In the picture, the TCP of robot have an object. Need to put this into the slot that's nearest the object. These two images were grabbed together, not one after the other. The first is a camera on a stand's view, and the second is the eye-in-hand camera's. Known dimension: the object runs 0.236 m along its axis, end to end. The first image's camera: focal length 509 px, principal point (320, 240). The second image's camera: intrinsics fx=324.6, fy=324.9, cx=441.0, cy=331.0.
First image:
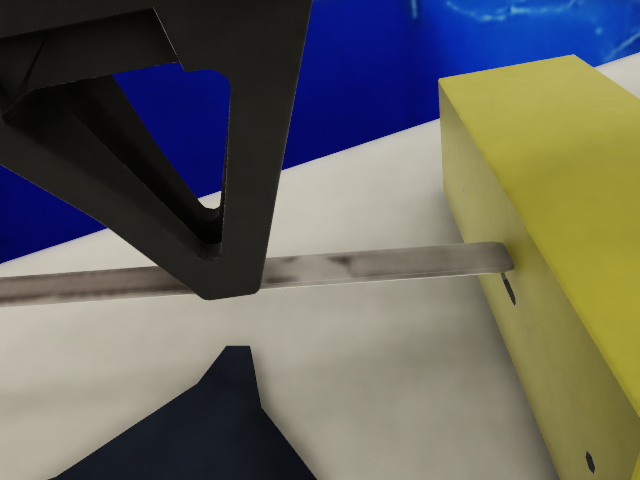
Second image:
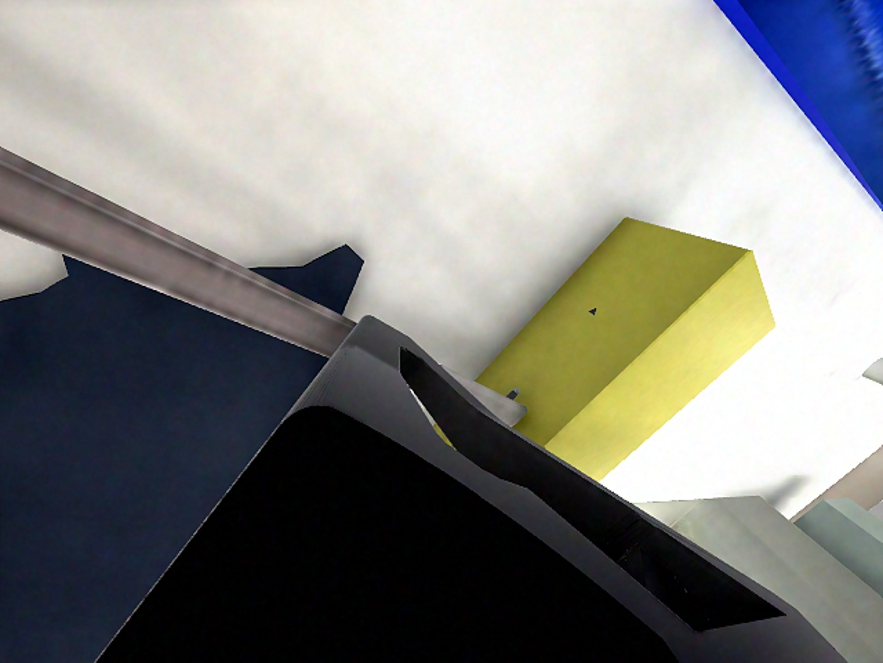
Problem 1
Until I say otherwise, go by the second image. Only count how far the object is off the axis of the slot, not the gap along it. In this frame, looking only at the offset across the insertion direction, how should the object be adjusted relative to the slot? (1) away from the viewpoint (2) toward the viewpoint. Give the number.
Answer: 1
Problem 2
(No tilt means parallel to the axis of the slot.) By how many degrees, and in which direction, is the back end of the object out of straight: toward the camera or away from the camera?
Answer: 5.0°, toward the camera
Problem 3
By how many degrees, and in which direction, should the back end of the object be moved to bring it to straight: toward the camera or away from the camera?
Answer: 5.0°, away from the camera
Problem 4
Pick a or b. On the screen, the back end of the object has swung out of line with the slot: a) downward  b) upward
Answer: a
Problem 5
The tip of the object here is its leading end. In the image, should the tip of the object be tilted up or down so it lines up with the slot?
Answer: down
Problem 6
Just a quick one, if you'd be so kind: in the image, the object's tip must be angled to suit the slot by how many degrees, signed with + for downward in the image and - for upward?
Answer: +2.2°
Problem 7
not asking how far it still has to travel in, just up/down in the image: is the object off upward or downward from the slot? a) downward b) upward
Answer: a
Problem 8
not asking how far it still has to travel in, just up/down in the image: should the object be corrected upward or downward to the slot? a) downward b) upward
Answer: b
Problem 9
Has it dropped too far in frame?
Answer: Yes
